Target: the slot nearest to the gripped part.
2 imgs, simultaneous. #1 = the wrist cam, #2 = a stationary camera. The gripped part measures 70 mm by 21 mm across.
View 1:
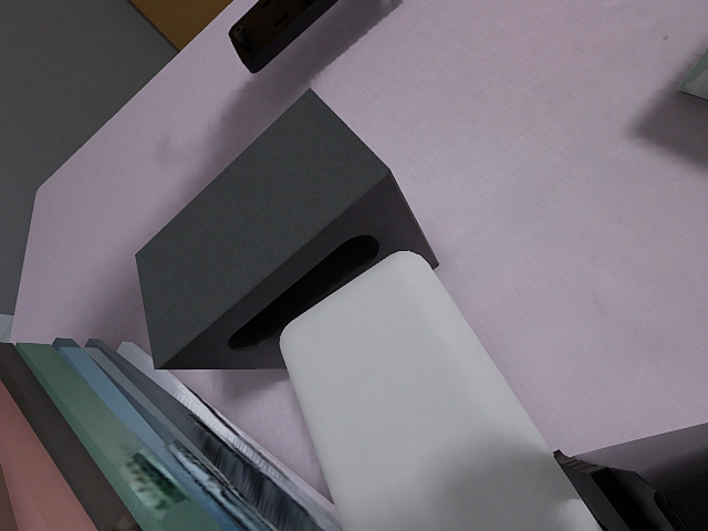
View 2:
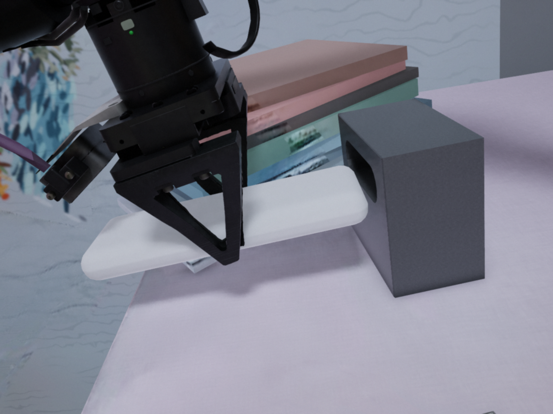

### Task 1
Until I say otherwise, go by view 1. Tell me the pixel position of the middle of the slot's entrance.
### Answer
(304, 297)
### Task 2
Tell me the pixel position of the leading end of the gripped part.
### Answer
(341, 290)
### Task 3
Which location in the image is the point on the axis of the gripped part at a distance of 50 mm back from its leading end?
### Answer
(401, 413)
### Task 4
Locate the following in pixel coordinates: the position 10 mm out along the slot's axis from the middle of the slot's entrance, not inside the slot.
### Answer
(315, 318)
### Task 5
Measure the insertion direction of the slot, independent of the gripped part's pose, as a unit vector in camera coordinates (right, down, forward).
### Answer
[-0.49, -0.72, 0.49]
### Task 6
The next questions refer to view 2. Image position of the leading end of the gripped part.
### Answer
(361, 189)
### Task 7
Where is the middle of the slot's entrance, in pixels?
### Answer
(359, 169)
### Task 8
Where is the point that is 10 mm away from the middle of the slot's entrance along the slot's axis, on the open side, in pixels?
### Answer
(345, 172)
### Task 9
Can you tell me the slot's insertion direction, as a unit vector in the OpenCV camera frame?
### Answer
[0.98, -0.20, 0.05]
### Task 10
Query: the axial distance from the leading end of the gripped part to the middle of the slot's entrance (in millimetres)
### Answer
3.2 mm
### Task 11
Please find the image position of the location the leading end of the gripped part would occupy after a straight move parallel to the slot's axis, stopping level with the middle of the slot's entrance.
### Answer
(366, 188)
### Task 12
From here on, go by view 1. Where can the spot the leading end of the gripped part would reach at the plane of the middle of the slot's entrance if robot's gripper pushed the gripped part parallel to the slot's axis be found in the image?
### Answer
(338, 284)
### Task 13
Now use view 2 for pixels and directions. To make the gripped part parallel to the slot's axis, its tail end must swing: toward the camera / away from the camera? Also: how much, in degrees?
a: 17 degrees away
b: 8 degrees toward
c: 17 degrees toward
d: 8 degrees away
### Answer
b
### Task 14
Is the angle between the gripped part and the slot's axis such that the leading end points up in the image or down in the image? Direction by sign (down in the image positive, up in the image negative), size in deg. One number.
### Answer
-1
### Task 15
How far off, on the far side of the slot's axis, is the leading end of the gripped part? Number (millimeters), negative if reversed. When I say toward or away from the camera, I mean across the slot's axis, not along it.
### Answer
-8.0
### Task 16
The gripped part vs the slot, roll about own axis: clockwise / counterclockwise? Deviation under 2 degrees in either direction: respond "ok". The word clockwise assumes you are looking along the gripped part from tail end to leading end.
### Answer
Counterclockwise
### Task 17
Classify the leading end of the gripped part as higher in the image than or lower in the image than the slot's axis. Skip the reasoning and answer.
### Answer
Lower
